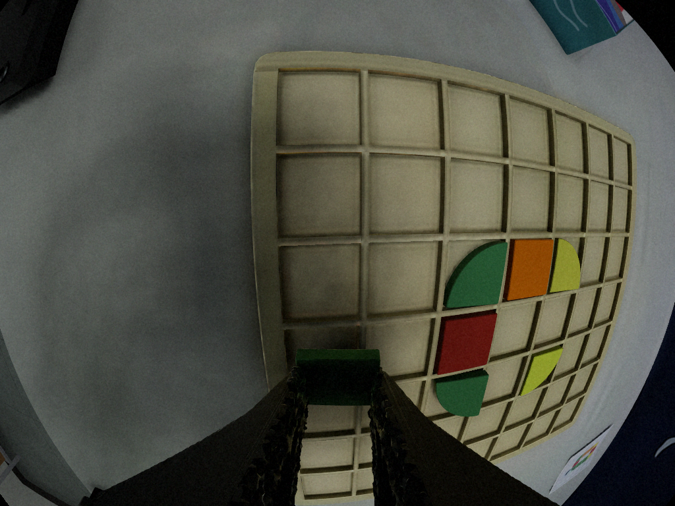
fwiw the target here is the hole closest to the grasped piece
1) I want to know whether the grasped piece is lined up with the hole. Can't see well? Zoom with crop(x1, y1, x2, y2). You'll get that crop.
crop(230, 280, 430, 480)
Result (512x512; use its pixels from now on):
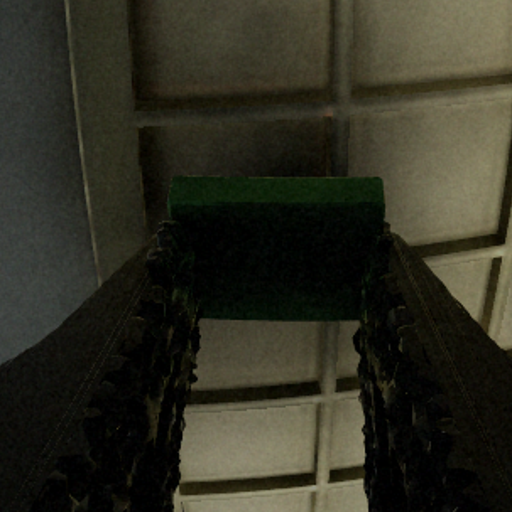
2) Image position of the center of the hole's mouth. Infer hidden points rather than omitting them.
x=236, y=205
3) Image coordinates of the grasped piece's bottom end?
x=279, y=241
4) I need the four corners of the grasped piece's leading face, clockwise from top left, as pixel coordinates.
x=171, y=173, x=383, y=175, x=370, y=294, x=193, y=292
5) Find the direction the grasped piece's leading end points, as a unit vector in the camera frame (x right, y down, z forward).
[0.04, -0.45, 0.89]
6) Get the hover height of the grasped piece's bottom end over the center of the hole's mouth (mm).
10
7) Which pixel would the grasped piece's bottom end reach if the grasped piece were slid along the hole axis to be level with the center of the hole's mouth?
x=270, y=202
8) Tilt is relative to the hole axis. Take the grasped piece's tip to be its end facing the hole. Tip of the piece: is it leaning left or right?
Right.
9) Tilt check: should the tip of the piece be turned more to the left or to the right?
left
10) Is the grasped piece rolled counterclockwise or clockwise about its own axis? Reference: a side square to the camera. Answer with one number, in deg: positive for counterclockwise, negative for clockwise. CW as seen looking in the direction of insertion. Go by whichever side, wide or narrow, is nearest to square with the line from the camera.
+3
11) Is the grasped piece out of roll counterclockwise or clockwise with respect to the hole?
counterclockwise
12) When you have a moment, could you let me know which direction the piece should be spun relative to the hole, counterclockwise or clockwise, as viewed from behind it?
Clockwise
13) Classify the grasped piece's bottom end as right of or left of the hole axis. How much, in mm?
5 mm right
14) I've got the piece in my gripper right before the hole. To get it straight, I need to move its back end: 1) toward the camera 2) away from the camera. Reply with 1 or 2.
1
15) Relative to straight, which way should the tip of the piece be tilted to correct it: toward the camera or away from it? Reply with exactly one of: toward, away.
away
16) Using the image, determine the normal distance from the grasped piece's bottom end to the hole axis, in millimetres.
5
